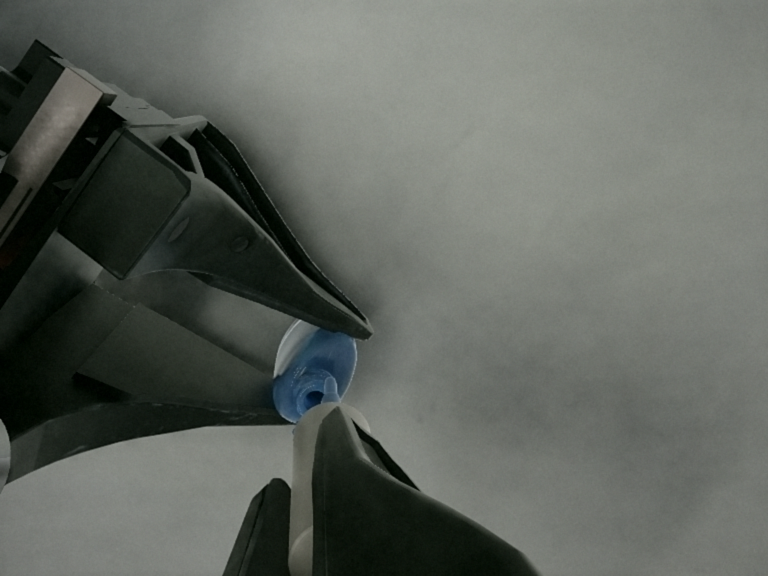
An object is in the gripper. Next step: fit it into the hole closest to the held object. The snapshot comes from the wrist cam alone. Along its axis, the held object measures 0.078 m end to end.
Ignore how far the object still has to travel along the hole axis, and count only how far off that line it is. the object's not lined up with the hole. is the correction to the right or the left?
to the left
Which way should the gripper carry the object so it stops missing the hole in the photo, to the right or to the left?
It should carry it to the left.
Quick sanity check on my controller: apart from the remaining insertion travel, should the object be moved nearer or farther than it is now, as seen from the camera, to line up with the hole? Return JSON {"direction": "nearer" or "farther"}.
{"direction": "farther"}
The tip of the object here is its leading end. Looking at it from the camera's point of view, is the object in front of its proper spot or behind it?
front
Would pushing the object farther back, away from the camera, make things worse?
No
